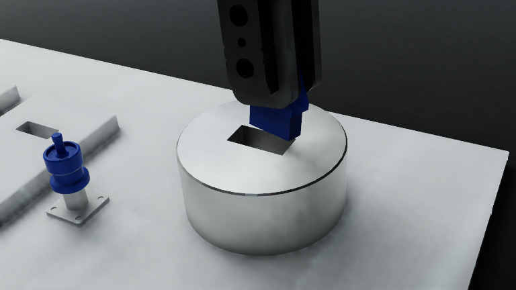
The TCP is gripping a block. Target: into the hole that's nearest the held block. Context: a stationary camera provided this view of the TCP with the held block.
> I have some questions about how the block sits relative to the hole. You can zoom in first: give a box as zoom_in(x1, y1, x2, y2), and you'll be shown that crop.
zoom_in(170, 30, 370, 230)
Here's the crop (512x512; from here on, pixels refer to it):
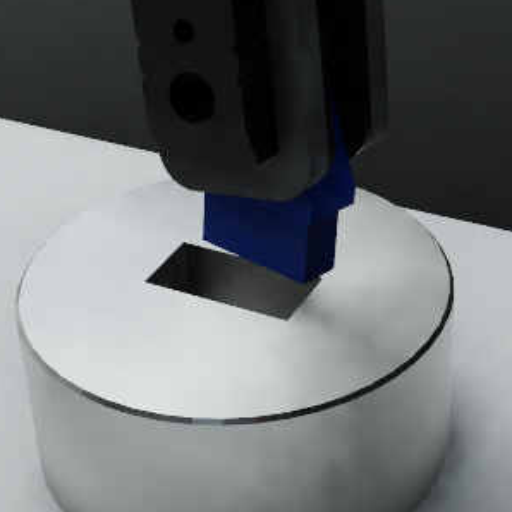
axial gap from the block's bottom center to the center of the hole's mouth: 5 mm
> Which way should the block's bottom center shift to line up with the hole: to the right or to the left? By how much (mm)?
left, 5 mm
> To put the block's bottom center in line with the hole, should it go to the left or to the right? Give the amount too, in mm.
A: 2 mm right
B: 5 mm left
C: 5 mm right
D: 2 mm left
B
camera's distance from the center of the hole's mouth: 20.6 cm
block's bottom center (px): (267, 253)
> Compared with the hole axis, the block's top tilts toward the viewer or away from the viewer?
away
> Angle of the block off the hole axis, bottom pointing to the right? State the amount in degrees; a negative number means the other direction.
-5
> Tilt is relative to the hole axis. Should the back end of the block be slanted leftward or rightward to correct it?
It should be slanted leftward.
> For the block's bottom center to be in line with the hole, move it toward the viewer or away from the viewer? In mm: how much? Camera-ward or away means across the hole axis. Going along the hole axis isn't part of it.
away, 1 mm
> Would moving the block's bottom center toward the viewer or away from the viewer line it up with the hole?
away
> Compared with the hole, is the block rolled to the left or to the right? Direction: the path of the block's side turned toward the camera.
left
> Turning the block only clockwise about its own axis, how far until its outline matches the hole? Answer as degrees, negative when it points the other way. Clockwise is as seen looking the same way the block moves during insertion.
-13
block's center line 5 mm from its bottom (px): (269, 220)
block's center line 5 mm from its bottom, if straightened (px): (265, 222)
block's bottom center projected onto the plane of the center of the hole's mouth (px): (268, 283)
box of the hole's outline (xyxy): [143, 241, 323, 321]
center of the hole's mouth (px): (233, 279)
